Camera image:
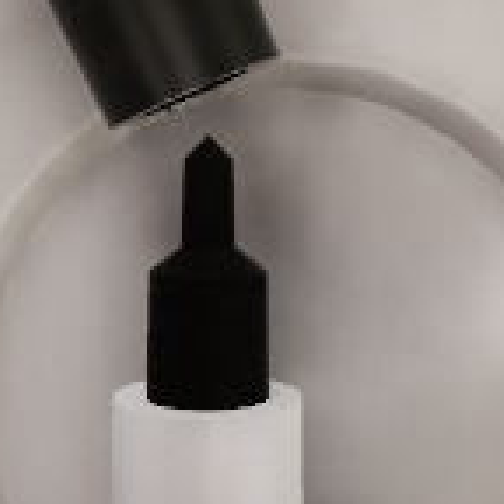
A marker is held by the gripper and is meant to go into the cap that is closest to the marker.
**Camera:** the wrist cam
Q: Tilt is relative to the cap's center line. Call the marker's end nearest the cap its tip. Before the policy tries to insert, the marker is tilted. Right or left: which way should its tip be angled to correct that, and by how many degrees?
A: Left, 24 degrees
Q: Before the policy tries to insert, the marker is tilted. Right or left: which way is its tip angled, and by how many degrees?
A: Right, 24 degrees
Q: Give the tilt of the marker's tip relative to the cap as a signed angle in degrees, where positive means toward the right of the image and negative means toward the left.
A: +24°
